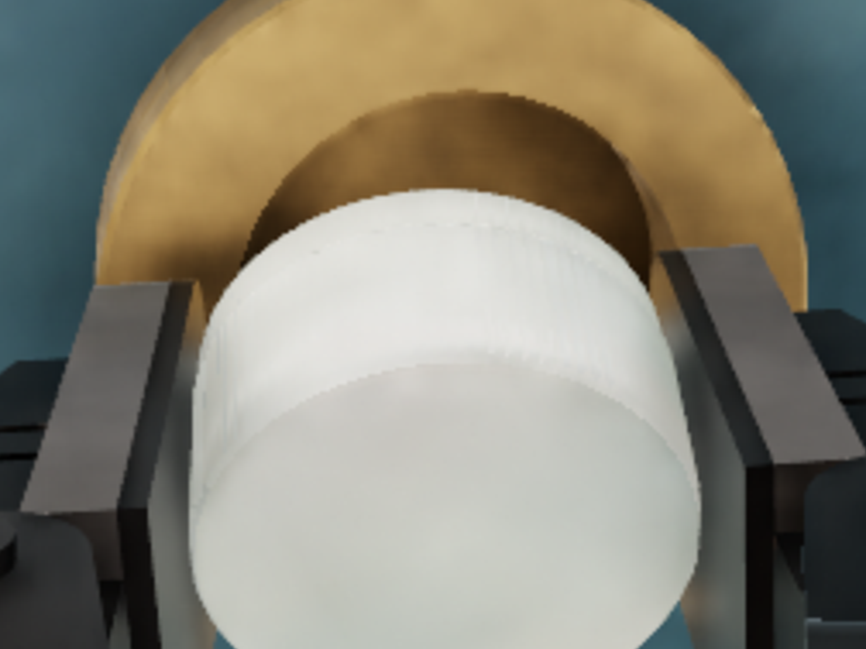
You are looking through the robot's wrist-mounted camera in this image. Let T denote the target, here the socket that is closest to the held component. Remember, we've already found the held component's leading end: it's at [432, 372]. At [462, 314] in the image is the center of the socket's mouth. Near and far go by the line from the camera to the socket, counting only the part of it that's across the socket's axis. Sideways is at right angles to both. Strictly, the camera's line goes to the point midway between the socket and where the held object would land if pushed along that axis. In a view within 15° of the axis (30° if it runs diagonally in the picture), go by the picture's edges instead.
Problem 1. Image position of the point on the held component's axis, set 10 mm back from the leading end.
[441, 479]
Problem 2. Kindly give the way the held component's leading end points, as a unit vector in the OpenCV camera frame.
[-0.09, -0.61, 0.79]
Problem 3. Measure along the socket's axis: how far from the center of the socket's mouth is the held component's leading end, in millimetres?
13.1 mm
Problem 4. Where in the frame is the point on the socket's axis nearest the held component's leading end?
[492, 367]
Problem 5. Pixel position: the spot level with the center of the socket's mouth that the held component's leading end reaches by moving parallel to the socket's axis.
[407, 319]
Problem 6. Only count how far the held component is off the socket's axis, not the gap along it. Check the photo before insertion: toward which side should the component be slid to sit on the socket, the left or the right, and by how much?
The right, 3.7 mm
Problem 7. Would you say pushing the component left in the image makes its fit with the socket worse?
Yes
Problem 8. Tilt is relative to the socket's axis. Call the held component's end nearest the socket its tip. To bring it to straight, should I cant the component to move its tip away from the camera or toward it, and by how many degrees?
Tip away from the camera, 20°
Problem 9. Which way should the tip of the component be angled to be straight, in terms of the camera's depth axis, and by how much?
Away from the camera, 20°
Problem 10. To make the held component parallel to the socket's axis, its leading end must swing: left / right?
Left
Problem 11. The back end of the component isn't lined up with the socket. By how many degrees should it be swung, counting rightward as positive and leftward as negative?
+14°
